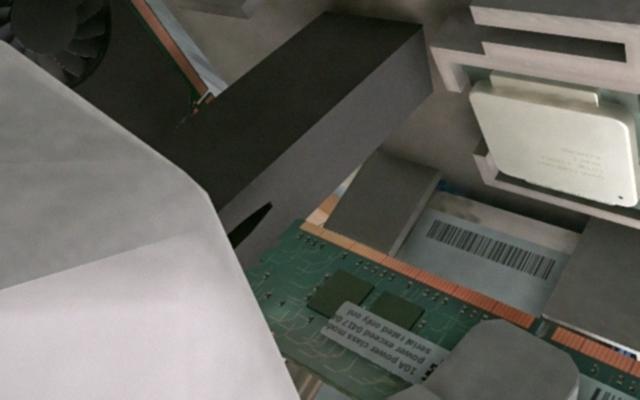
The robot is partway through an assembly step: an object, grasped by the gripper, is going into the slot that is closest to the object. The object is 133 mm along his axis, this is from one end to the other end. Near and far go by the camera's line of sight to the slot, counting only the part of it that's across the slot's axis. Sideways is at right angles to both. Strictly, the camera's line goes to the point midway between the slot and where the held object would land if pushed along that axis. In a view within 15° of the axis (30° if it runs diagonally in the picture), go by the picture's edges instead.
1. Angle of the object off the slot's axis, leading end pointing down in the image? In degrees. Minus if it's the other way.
-1
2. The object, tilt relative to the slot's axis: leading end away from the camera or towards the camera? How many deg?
Towards, 3 deg
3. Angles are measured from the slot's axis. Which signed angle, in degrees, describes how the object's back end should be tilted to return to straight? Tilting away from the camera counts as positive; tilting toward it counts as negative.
-3°
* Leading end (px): (255, 262)
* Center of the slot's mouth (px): (226, 246)
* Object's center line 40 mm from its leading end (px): (404, 338)
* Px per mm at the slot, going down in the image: 4.3
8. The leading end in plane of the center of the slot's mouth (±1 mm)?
No
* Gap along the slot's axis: 10.3 mm
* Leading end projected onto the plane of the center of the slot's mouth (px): (225, 248)
